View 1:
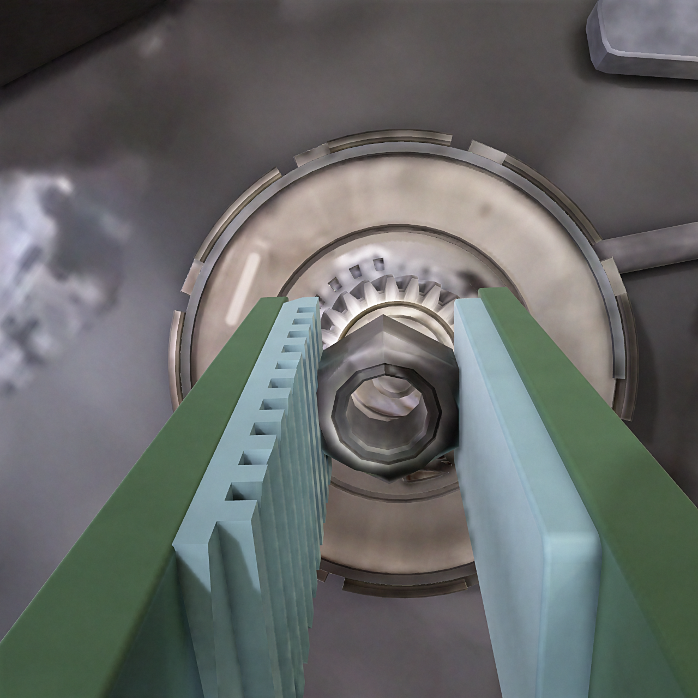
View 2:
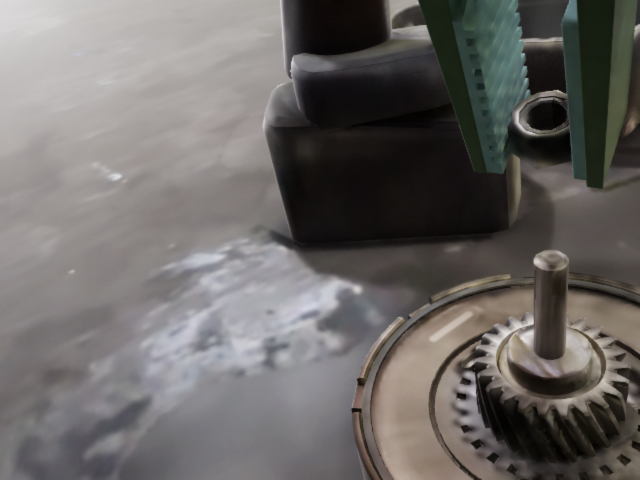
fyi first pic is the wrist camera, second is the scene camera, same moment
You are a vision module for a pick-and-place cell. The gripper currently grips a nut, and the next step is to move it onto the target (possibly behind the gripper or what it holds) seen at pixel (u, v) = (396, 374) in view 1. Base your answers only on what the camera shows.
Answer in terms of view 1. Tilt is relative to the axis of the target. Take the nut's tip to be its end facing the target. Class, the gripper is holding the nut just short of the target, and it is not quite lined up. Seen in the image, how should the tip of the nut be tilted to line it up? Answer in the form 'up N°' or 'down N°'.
down 18°
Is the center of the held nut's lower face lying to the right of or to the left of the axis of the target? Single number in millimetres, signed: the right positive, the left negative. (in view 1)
-1
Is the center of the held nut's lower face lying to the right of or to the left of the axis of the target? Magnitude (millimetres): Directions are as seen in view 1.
Left, 1 mm
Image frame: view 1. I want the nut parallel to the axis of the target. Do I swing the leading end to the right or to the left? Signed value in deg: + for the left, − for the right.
-1
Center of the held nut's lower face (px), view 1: (386, 387)
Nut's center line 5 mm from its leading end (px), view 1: (386, 403)
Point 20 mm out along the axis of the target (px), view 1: (395, 380)
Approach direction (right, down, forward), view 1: [0.08, -0.01, 1.00]
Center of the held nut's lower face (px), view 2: (548, 139)
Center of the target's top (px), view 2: (551, 257)
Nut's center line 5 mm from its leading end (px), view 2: (547, 125)
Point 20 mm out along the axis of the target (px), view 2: (552, 194)
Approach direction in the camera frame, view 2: [0.18, 0.81, 0.56]
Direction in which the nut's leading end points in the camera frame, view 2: [0.31, 0.59, 0.74]
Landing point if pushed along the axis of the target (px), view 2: (546, 256)
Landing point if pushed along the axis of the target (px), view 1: (389, 374)
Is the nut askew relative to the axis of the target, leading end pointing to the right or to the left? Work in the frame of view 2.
Right
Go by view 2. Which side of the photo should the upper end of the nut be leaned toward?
The right.
